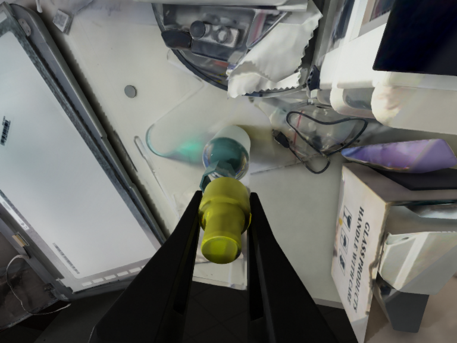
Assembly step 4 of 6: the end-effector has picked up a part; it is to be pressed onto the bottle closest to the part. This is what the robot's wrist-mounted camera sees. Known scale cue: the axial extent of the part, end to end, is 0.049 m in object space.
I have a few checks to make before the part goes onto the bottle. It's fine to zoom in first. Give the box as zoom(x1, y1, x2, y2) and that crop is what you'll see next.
zoom(180, 170, 300, 290)
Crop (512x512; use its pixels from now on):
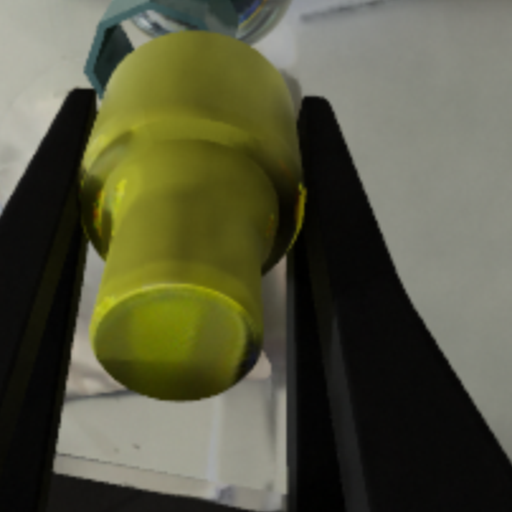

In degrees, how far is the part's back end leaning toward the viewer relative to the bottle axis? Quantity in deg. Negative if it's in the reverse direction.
+1.8

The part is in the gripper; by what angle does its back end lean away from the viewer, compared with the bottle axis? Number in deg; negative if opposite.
-1.8

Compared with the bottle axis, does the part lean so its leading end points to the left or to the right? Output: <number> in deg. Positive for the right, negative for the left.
-3.8
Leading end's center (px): (197, 119)
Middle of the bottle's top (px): (155, 70)
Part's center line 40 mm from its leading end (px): (180, 291)
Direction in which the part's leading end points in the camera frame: [0.04, -0.34, 0.94]
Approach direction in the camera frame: [0.11, -0.35, 0.93]
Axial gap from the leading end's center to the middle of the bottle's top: 14 mm
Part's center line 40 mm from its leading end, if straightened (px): (153, 293)
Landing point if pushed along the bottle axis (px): (208, 79)
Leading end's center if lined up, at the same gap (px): (140, 108)
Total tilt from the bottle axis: 4.3 degrees
